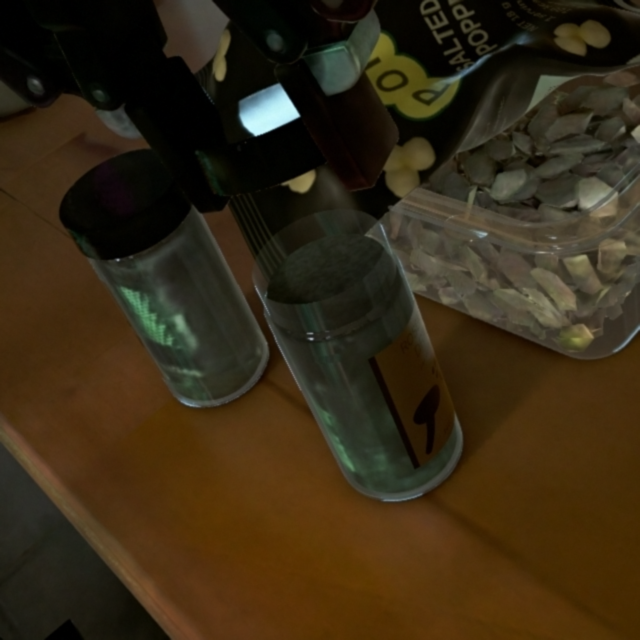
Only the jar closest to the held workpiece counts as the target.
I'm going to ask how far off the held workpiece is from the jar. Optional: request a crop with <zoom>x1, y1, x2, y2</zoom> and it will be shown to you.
<zoom>30, 40, 420, 430</zoom>
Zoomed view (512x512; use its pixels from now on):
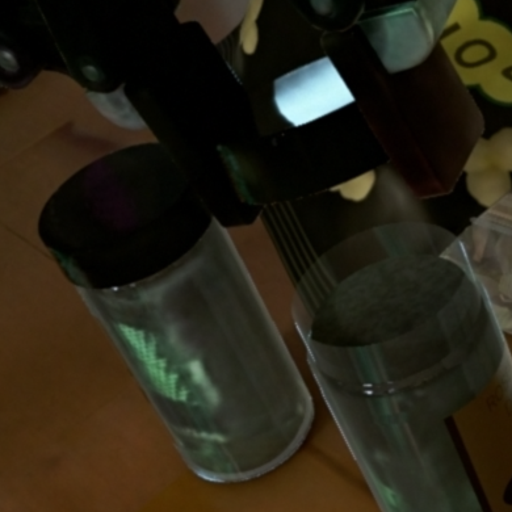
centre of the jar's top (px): (389, 310)
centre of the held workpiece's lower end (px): (338, 149)
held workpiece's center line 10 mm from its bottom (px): (318, 103)
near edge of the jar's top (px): (411, 361)
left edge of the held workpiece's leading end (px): (235, 194)
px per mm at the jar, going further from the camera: 2.9
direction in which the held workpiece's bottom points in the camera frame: [0.37, 0.82, 0.43]
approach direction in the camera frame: [0.31, 0.70, 0.65]
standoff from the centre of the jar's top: 4.08 cm
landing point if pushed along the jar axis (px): (401, 299)
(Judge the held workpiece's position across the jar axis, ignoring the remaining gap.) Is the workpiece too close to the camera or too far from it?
Too far
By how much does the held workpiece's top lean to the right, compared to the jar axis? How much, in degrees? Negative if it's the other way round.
-1
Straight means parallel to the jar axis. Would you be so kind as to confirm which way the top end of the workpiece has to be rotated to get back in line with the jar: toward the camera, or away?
Toward
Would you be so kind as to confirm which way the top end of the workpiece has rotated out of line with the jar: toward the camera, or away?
Away
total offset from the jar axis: 0.37 cm
